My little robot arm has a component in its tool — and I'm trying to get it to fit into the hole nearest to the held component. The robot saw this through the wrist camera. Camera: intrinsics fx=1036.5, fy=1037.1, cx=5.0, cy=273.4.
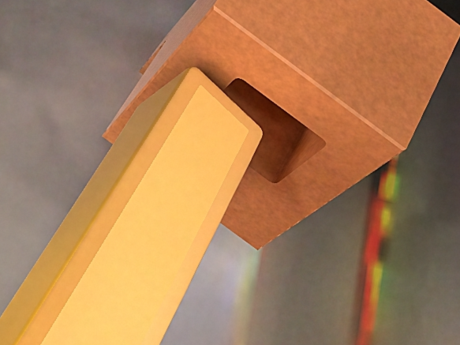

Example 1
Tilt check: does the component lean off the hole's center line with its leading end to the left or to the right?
Left
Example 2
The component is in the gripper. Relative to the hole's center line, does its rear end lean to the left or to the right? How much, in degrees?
2 degrees right
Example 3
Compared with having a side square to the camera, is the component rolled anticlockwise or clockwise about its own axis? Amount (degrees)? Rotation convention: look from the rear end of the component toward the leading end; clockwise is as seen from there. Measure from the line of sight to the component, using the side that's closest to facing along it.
19 degrees clockwise
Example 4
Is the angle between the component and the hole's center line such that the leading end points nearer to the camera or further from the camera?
Further
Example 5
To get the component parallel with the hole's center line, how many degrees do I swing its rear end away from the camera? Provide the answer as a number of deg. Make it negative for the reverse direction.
4
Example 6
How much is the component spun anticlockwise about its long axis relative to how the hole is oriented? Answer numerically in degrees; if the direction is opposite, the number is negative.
-9
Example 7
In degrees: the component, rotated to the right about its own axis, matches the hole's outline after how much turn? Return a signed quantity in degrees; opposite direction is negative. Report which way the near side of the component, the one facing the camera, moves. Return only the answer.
-9
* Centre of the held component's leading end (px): x=201, y=115
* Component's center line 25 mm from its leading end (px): x=162, y=183
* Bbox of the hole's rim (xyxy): [190, 75, 329, 185]
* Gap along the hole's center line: 3.7 mm
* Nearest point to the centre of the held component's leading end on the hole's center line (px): x=251, y=143
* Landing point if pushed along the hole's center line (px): x=207, y=105
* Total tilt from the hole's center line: 4 degrees
